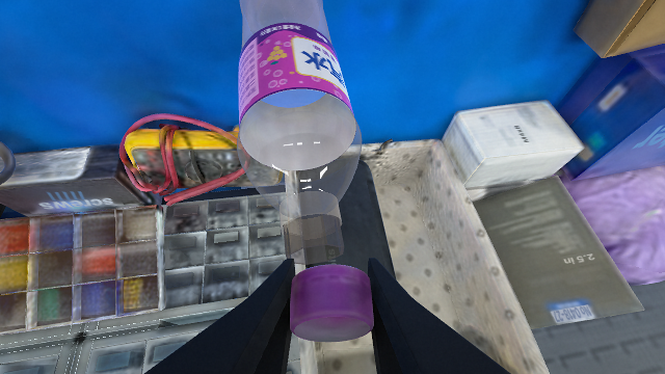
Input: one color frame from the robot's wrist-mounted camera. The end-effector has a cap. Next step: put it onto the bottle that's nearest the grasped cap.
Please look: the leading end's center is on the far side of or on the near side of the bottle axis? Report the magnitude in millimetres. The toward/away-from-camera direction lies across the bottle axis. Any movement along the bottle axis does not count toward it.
0 mm
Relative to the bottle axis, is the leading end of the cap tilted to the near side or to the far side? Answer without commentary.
far side
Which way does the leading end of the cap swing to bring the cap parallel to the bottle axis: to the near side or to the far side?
near side
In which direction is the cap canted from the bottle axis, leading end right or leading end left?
right
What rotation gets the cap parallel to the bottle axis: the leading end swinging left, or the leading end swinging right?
left
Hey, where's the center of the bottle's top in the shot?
x=315, y=254
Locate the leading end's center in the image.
x=330, y=283
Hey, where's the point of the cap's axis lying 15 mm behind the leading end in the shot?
x=332, y=324
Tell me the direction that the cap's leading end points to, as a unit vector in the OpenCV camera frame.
[-0.03, -0.72, 0.69]
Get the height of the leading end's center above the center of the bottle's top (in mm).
12 mm
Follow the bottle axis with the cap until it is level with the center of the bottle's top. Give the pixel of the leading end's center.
x=326, y=253
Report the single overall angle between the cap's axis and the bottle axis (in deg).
15°
